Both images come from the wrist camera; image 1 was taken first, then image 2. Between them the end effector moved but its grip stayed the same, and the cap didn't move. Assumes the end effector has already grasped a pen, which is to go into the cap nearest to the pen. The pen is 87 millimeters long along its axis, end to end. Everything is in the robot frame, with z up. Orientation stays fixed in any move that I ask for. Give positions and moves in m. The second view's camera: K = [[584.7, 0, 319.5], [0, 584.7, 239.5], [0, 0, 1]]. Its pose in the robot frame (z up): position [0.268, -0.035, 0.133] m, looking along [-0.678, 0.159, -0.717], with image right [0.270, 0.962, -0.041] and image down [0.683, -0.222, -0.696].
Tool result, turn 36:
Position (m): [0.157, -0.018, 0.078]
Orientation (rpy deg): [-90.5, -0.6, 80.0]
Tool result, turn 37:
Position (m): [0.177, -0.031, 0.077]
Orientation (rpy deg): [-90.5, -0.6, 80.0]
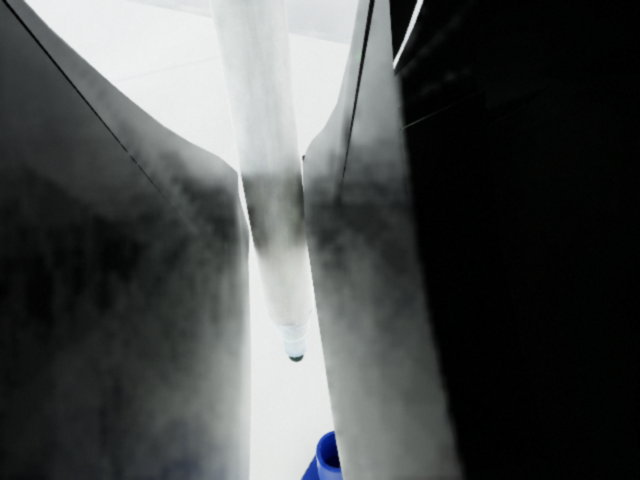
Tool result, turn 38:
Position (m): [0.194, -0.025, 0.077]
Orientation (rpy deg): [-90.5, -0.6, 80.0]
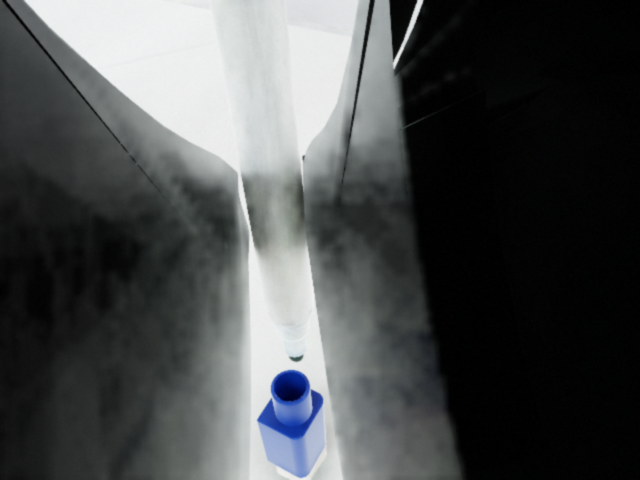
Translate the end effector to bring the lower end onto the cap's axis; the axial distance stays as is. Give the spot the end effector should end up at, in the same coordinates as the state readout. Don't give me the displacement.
[0.192, -0.027, 0.077]

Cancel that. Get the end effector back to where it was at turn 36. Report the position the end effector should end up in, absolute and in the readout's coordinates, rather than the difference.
[0.157, -0.018, 0.078]

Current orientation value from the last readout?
[-90.5, -0.6, 80.0]
